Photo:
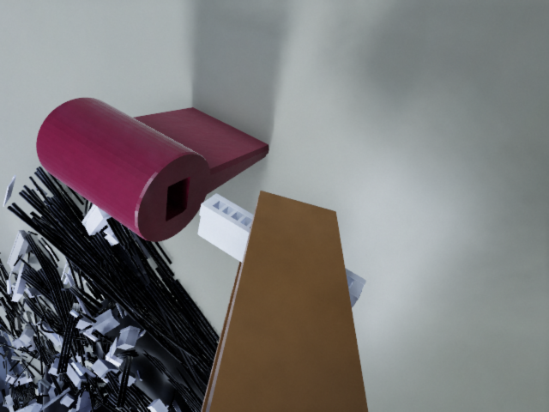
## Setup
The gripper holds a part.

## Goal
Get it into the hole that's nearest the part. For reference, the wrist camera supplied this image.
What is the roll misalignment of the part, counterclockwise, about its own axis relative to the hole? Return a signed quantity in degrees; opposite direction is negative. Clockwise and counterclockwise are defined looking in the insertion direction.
0.9
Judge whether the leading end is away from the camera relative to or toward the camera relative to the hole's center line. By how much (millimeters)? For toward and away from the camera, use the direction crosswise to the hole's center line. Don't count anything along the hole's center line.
toward, 4.8 mm
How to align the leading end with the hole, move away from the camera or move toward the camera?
away
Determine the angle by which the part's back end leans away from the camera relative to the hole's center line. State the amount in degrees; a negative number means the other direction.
3.1
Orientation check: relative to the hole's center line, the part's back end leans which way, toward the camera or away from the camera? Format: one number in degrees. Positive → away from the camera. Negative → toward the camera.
3.1
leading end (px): (205, 213)
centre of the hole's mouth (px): (177, 199)
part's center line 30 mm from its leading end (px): (347, 299)
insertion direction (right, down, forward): [-0.83, -0.47, 0.30]
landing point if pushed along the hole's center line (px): (167, 190)
